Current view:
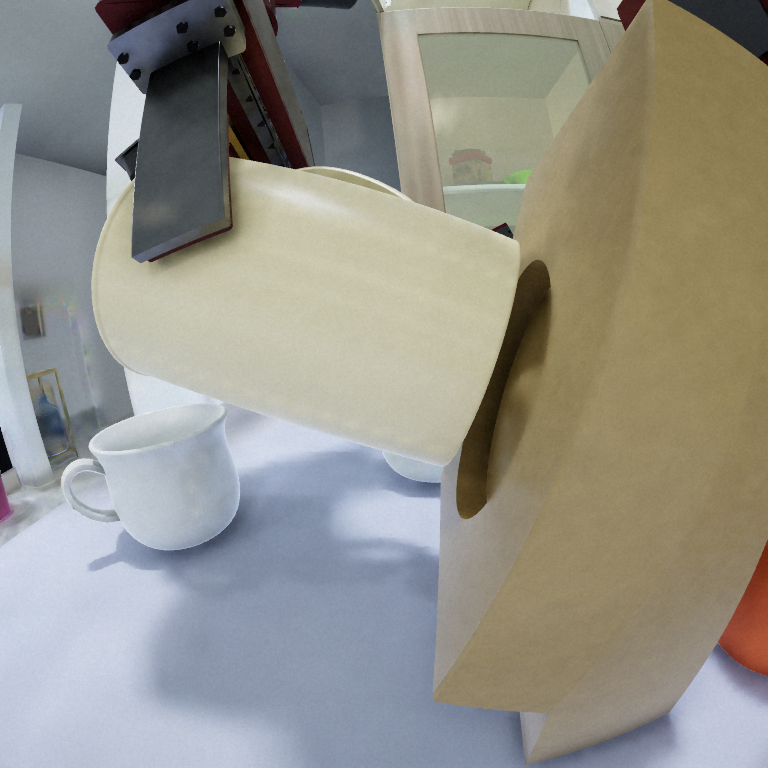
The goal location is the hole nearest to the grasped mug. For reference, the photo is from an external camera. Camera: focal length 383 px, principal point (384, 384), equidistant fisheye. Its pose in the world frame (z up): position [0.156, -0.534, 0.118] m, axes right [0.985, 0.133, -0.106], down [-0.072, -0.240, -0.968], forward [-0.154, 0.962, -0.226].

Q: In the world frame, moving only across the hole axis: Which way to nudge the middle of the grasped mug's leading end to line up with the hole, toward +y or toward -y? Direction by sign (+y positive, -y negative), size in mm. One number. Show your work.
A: Move toward the bottom of the picture ≈ 7.6 mm, along [-0.35, -0.16, -0.92]
Move away from the viewer ≈ -9.4 mm, along [-0.04, 0.99, -0.16]
y: 7.6 × -0.16 + -9.4 × 0.99 = -10.5 mm
Answer: -10.5
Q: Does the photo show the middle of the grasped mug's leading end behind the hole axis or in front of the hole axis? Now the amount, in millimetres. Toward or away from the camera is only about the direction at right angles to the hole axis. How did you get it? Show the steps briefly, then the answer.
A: Leading end at (479, 353), hole at (497, 387)
Gap along the axis ≈ 5.9 mm
Pushed straight in, it lands at (498, 359)
Its miss has a component of 6.4 px away from the viewer
Scale that way ≈ 0.68 px/mm
Offset = 6.4 / 0.68 = 9.4 mm
Answer: Behind, 9.4 mm
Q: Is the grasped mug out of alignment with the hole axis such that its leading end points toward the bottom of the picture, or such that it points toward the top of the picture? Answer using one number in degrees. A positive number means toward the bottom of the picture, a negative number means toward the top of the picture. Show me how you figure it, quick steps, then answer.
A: Leading end at (479, 353)
50 mm back along its center line: (319, 302)
If it were straight, that would be at (317, 308)
The difference has a component of 6.3 px toward the top of the picture
At about 3.3 px/mm, that's 6.3 / 3.3 = 1.9 mm
Its tail end leans asin(1.9 / 50) = 2° that way, so its leading end points toward the bottom of the picture
Answer: 2
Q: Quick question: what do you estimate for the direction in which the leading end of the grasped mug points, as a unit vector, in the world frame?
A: [0.92, -0.05, -0.39]
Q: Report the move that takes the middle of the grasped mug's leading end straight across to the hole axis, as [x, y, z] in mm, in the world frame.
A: [-2.3, -10.5, -5.6]
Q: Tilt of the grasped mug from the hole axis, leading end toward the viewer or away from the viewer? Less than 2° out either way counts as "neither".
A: neither
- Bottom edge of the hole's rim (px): (456, 507)
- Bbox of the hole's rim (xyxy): [456, 260, 551, 519]
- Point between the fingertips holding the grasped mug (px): (252, 301)
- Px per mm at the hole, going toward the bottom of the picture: 3.7
